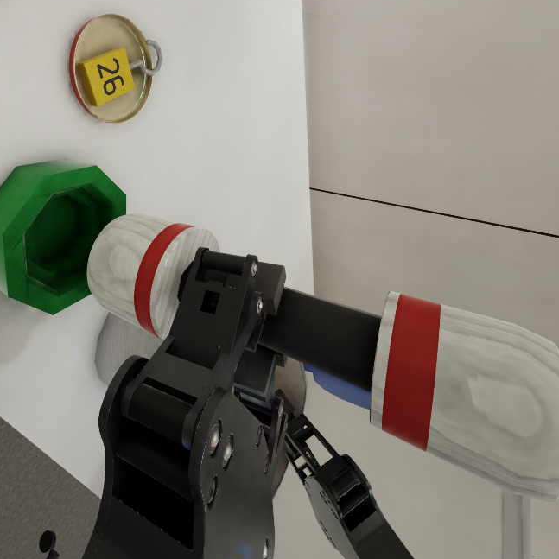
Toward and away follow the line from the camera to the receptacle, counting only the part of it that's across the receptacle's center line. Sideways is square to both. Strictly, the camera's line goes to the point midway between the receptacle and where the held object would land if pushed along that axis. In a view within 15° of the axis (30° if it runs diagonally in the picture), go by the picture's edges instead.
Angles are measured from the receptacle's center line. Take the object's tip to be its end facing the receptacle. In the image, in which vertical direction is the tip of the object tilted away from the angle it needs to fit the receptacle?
Down

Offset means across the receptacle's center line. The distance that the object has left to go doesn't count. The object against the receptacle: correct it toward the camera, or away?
toward the camera

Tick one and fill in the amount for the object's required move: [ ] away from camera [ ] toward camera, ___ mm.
Toward camera, 19.6 mm

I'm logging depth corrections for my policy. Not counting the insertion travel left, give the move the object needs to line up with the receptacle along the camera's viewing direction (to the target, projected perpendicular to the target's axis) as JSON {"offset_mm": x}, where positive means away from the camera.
{"offset_mm": -19.6}
